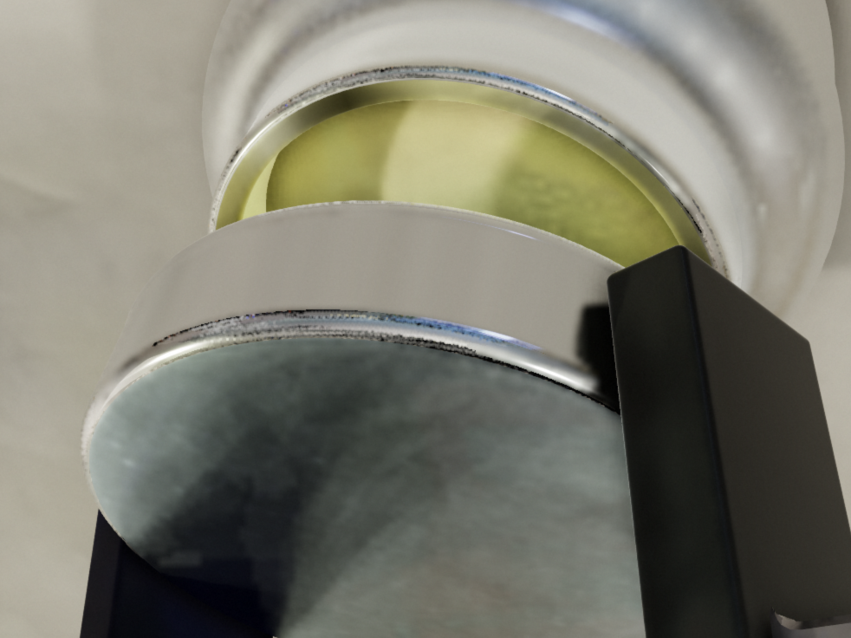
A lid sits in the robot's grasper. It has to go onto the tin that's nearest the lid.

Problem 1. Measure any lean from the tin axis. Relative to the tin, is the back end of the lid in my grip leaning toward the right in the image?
Yes

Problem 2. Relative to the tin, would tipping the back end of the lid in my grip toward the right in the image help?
No

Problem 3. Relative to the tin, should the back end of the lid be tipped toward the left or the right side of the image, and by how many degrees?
Toward the left side, 7 degrees

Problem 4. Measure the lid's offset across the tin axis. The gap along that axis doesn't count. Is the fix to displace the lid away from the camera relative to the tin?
No

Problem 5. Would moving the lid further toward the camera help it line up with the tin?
Yes

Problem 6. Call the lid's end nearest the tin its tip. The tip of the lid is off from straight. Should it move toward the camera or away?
away

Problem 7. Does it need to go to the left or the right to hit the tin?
left
